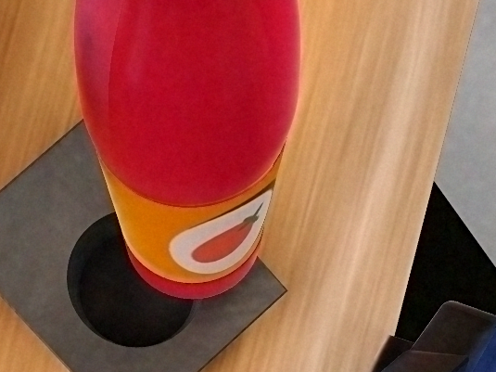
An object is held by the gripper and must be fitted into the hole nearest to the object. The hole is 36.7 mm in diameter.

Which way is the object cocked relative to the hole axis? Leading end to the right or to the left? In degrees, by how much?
6.1° right

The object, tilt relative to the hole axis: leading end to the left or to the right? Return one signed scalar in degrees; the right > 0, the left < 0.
6.1

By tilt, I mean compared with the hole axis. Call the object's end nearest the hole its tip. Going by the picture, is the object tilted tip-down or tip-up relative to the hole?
tip-down

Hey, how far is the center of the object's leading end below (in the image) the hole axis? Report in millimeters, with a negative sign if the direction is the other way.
-9
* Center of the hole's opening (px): (137, 278)
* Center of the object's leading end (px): (192, 237)
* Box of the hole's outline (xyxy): [66, 209, 205, 347]
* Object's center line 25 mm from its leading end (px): (191, 185)
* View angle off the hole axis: 7.1°
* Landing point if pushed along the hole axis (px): (188, 245)
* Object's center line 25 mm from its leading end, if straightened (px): (205, 212)
